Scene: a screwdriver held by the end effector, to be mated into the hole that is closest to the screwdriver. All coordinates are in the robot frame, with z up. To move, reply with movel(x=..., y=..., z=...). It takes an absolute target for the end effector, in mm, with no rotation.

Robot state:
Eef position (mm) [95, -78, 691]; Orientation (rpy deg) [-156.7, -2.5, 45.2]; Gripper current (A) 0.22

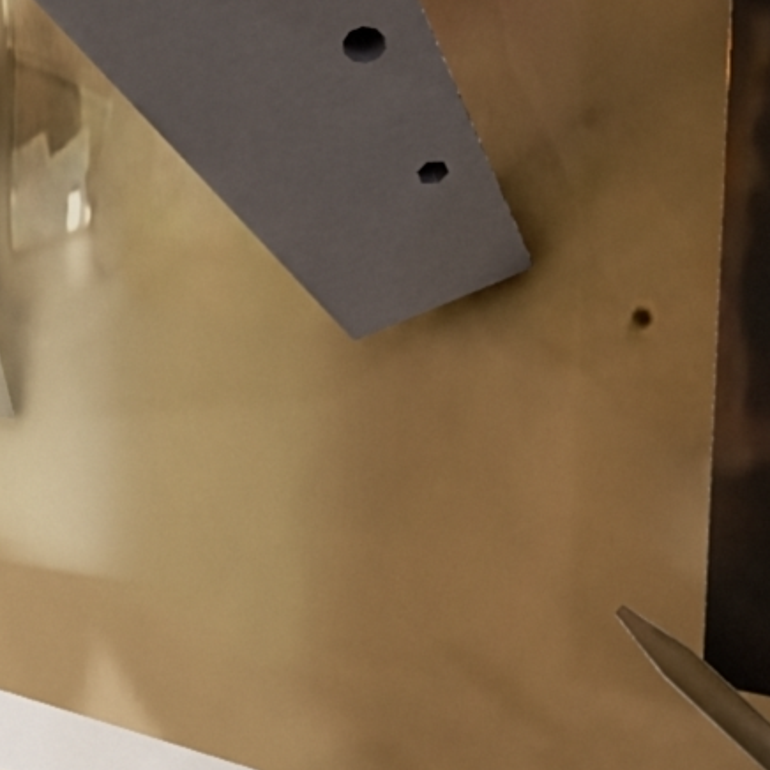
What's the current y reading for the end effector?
-78
